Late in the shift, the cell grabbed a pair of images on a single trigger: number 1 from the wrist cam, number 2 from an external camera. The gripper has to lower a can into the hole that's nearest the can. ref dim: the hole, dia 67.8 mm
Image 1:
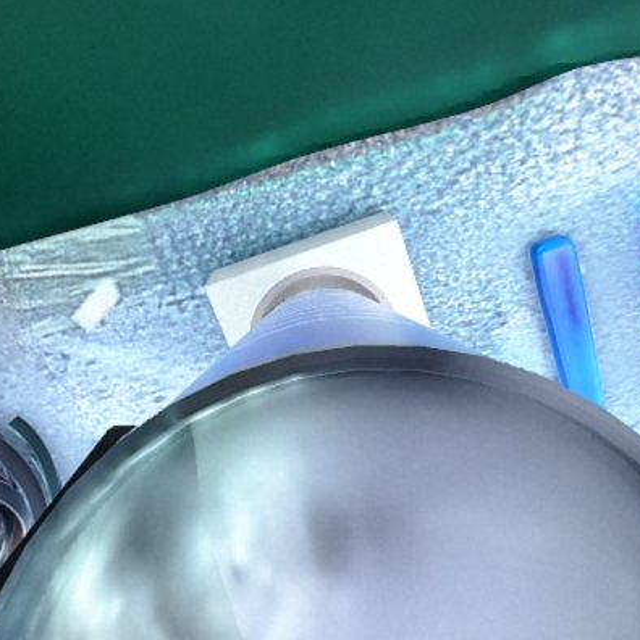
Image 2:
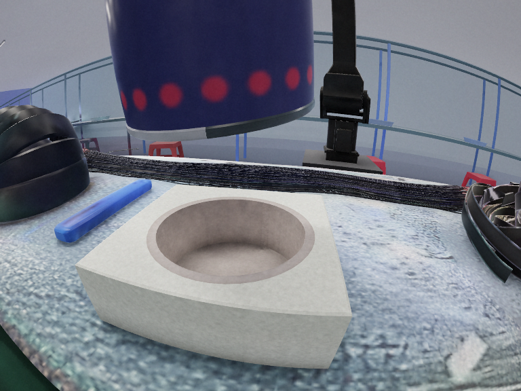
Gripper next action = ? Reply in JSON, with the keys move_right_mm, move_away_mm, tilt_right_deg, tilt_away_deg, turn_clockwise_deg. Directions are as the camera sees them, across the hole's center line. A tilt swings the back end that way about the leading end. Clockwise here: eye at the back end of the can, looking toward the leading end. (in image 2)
{"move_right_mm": 3.7, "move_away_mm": 7.4, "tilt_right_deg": 7, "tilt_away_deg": 13, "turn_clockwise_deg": 0}
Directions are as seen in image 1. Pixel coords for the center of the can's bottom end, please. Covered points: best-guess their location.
[327, 370]
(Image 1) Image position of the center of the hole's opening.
[324, 338]
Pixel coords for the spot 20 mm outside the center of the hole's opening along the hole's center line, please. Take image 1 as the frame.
[326, 355]
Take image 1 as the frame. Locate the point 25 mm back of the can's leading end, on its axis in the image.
[329, 384]
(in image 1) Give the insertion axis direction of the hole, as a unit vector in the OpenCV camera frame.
[-0.05, -0.22, 0.97]
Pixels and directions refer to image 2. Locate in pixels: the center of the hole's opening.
[230, 227]
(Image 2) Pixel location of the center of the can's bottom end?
[219, 106]
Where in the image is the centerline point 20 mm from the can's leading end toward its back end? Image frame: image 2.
[213, 51]
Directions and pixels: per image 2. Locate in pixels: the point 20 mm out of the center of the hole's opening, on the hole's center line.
[229, 185]
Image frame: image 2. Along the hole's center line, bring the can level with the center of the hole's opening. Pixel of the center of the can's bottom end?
[222, 235]
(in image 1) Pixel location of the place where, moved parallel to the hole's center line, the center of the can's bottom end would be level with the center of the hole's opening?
[322, 323]
